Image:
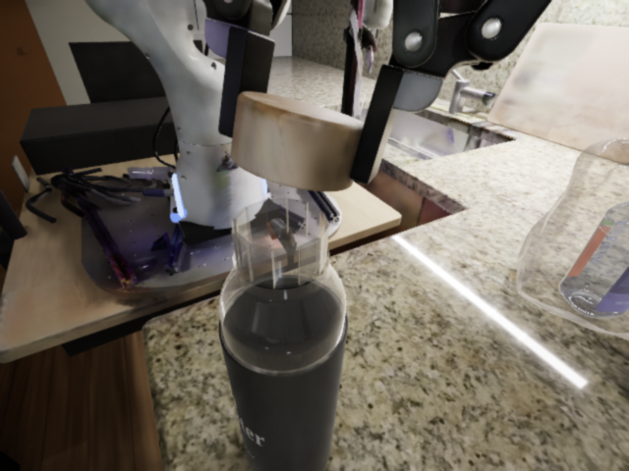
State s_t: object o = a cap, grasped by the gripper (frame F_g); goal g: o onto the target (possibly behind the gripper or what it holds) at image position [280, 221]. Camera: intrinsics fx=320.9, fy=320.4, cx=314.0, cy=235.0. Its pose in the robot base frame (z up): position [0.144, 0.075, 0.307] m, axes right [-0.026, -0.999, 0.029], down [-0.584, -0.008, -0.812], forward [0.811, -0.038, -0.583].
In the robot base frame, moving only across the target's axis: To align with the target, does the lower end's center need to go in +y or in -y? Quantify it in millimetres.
+y, 5.8 mm

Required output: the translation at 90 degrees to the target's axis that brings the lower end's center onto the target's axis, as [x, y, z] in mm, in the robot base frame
[-0.2, 5.8, 0.0]

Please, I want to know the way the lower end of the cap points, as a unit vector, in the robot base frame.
[-0.14, 0.22, -0.97]

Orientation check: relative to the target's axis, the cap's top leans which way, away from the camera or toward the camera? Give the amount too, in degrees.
Away, 8 deg

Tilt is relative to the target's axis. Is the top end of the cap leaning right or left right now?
Right

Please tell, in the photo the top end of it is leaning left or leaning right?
right
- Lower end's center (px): x=293, y=167
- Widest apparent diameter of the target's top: 96 px
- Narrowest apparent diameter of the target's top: 53 px
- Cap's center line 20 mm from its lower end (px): x=304, y=116
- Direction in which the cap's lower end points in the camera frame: [-0.24, 0.86, 0.44]
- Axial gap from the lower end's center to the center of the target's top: 25.6 mm
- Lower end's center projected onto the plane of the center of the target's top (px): x=293, y=221
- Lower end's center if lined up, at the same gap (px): x=278, y=167
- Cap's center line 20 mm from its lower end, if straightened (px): x=292, y=116
